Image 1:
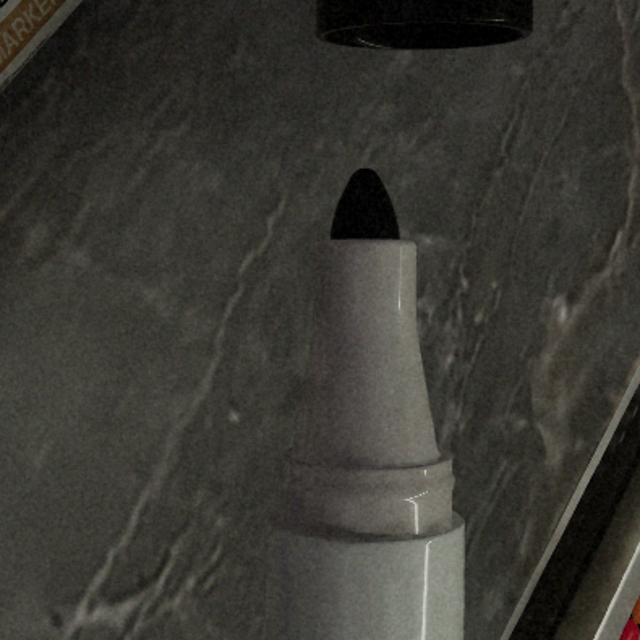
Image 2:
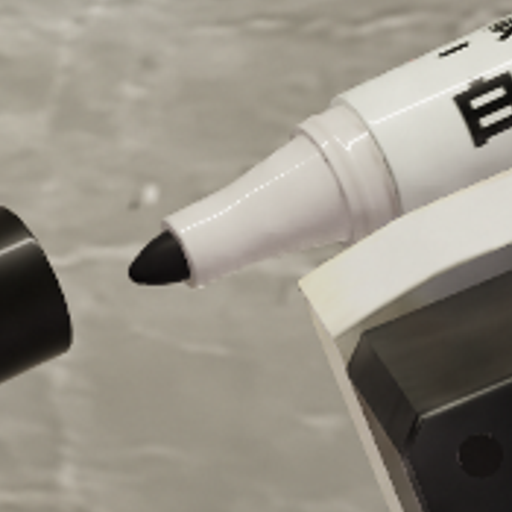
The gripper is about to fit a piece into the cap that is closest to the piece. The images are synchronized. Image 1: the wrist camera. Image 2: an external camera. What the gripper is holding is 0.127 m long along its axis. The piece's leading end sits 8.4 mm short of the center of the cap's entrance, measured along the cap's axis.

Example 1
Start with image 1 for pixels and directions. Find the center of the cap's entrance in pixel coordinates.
x=422, y=37
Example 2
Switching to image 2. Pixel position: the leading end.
x=129, y=277
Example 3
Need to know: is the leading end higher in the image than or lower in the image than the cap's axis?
lower
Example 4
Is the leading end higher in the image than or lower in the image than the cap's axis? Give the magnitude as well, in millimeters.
3.5 mm lower
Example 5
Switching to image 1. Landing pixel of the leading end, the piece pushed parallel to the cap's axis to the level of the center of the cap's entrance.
x=365, y=37
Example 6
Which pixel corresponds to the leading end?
x=365, y=167
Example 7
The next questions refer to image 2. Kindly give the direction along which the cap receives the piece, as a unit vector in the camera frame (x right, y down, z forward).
[-0.88, 0.41, -0.23]
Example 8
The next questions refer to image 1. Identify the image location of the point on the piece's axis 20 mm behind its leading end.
x=364, y=463
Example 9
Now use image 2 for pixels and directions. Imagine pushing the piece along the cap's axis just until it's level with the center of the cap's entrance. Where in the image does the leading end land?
x=46, y=317
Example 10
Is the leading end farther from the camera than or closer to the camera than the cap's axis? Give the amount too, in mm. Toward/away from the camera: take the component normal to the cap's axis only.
1.1 mm farther
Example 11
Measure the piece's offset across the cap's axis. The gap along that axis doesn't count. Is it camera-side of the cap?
No.
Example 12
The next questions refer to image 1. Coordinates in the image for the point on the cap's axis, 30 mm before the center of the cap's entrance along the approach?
x=416, y=483
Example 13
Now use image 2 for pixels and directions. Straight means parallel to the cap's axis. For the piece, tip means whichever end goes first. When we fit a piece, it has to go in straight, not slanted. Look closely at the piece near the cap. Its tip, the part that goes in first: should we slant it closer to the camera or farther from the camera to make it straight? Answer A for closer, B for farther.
A
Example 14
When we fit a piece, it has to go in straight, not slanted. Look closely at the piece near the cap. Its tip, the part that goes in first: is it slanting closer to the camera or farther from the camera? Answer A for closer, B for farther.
B
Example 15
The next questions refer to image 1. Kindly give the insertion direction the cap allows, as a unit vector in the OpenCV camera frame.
[0.00, -0.99, -0.17]
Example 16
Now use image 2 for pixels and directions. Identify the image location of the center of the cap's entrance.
x=32, y=278
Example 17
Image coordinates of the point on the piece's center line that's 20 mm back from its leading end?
x=328, y=184
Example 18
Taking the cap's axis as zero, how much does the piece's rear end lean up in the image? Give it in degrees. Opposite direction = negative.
-1
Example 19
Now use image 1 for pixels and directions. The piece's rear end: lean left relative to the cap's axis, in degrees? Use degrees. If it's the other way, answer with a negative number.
0
